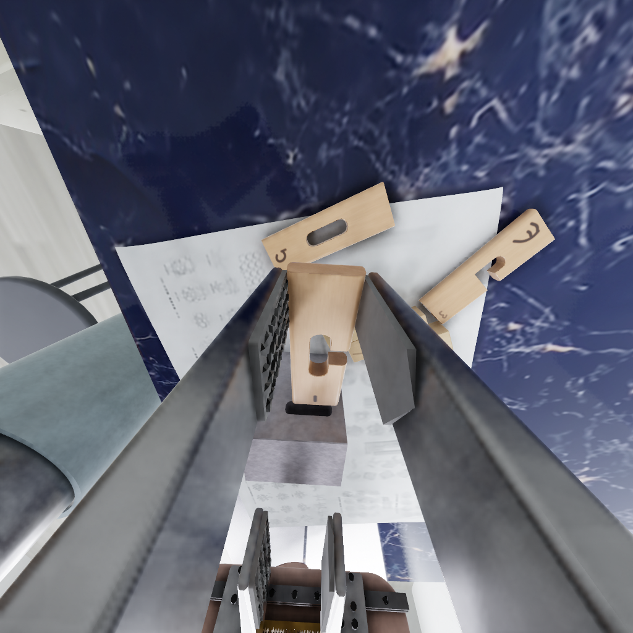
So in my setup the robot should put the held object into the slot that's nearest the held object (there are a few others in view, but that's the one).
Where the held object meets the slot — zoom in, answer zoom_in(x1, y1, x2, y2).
zoom_in(170, 210, 420, 460)
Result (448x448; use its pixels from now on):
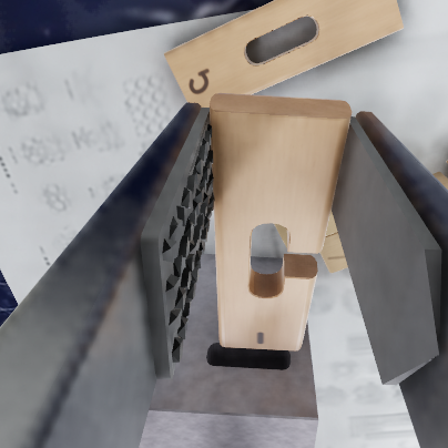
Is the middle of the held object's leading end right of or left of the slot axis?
Right
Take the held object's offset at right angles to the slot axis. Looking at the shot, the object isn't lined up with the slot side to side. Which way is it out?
Right
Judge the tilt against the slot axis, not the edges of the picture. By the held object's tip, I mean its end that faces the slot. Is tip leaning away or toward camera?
away
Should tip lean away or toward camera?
toward
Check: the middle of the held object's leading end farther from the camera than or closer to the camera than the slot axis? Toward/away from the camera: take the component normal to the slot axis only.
Closer
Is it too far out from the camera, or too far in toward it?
Too far in toward the camera, 2 mm.
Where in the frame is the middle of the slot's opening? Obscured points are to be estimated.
(248, 355)
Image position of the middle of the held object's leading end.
(260, 337)
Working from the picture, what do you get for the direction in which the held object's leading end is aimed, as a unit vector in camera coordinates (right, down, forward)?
[-0.05, 0.77, 0.63]
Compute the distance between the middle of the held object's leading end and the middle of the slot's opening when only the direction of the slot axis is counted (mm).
11 mm
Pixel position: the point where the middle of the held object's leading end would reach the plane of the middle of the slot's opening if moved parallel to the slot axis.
(259, 361)
